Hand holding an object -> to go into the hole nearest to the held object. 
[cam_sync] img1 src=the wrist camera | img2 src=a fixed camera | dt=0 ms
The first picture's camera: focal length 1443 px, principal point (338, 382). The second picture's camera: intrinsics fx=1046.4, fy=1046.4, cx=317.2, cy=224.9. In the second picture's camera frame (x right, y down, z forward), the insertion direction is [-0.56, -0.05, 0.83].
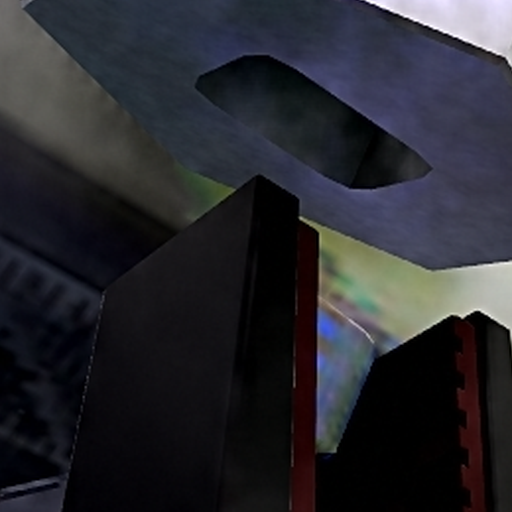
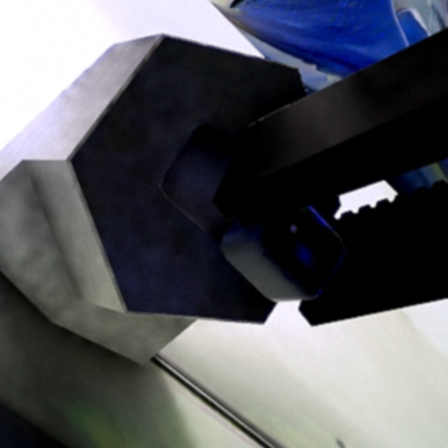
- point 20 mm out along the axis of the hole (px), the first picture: (224, 314)
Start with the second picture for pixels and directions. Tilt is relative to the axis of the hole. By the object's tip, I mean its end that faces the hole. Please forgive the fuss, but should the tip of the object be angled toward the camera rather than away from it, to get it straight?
No
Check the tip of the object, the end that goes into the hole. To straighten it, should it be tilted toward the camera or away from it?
Away from it
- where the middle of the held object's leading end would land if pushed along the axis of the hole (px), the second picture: (225, 245)
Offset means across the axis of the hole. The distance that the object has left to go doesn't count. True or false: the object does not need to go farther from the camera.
True
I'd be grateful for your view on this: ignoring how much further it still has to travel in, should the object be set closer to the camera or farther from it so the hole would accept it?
closer
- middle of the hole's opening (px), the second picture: (216, 184)
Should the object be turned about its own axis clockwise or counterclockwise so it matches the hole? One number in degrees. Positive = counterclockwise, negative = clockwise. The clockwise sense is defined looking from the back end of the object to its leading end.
5
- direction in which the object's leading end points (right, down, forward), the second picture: [-0.59, 0.10, 0.80]
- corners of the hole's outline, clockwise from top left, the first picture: (182, 83), (263, 46), (446, 172), (351, 194)
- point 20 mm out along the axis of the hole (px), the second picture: (270, 187)
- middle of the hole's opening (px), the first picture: (311, 127)
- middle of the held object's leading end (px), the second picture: (262, 250)
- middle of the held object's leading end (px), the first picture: (290, 306)
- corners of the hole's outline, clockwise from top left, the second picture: (204, 115), (276, 182), (228, 252), (152, 186)
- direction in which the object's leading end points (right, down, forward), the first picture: [0.36, -0.86, 0.37]
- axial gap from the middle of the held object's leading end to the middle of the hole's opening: 14 mm
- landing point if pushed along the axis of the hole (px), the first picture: (344, 186)
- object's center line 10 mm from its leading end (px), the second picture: (292, 246)
